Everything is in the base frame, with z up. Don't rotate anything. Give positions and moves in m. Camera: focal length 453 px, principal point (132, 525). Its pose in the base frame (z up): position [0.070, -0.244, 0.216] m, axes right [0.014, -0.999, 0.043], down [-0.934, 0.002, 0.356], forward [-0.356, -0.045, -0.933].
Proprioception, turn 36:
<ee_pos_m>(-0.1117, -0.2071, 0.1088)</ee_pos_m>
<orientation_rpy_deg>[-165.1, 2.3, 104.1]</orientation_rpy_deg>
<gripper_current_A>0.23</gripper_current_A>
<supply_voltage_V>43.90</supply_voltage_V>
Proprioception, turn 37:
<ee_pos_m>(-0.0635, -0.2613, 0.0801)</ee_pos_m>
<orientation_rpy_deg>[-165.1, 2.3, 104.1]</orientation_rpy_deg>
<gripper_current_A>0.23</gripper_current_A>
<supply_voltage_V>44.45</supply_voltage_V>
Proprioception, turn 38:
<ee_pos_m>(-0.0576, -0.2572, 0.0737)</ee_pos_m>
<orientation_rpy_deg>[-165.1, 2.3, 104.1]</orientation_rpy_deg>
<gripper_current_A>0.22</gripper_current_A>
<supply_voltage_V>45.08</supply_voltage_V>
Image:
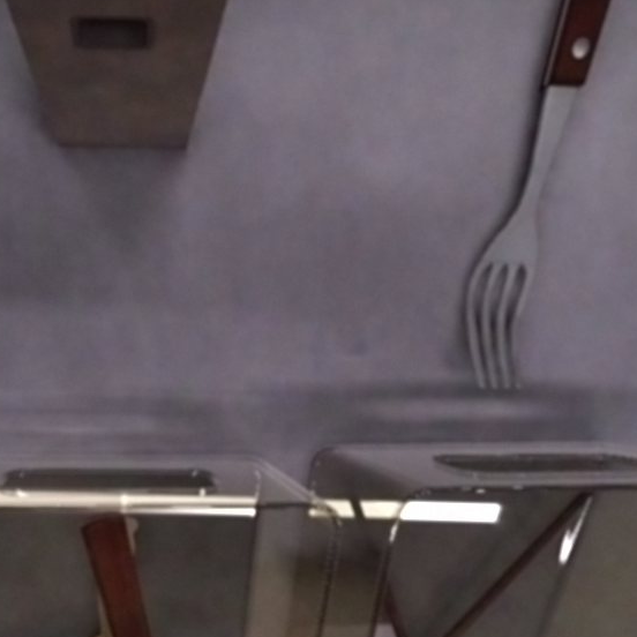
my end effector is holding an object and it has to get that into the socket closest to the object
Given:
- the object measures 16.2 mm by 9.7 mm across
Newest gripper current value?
0.22 A

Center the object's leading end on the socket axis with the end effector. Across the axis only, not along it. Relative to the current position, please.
(0.0000, -0.0046, 0.0050)

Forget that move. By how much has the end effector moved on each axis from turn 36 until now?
(0.0541, -0.0501, -0.0351)
